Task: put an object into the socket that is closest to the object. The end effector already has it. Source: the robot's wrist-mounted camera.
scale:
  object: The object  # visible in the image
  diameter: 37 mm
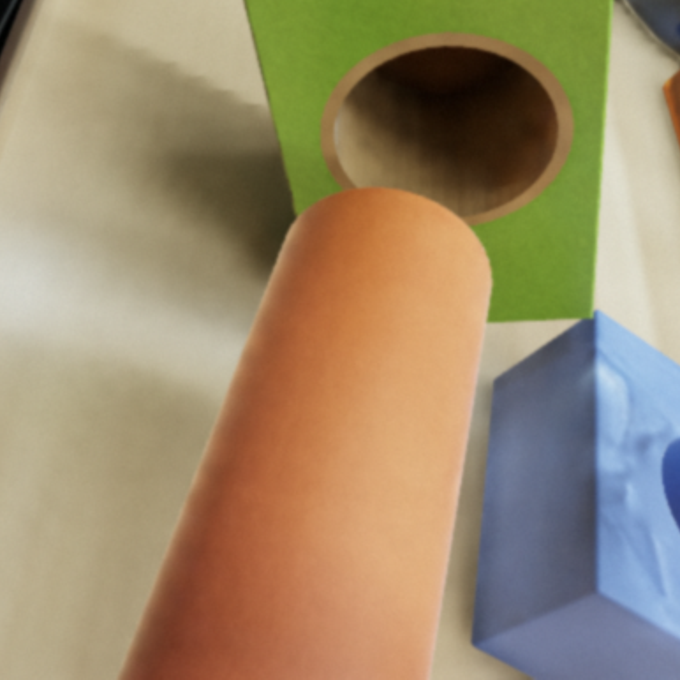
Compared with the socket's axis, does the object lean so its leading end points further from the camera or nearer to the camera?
Further
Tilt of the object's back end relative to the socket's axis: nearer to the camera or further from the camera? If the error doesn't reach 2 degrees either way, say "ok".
Nearer
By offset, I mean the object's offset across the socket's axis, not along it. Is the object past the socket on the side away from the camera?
Yes
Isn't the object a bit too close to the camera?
No
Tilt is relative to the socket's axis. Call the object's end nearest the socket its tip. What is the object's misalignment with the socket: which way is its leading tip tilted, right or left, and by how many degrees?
Right, 8.2 degrees
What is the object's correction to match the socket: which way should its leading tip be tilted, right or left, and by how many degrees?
Left, 8.2 degrees
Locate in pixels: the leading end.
(385, 271)
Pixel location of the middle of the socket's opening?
(444, 139)
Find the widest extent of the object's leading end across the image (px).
212 px
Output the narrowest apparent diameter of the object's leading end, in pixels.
159 px
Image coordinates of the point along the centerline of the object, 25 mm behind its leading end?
(358, 374)
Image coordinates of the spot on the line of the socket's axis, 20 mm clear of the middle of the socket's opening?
(445, 216)
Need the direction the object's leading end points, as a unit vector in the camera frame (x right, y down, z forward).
[0.23, -0.68, 0.69]
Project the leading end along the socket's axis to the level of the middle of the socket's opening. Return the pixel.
(390, 169)
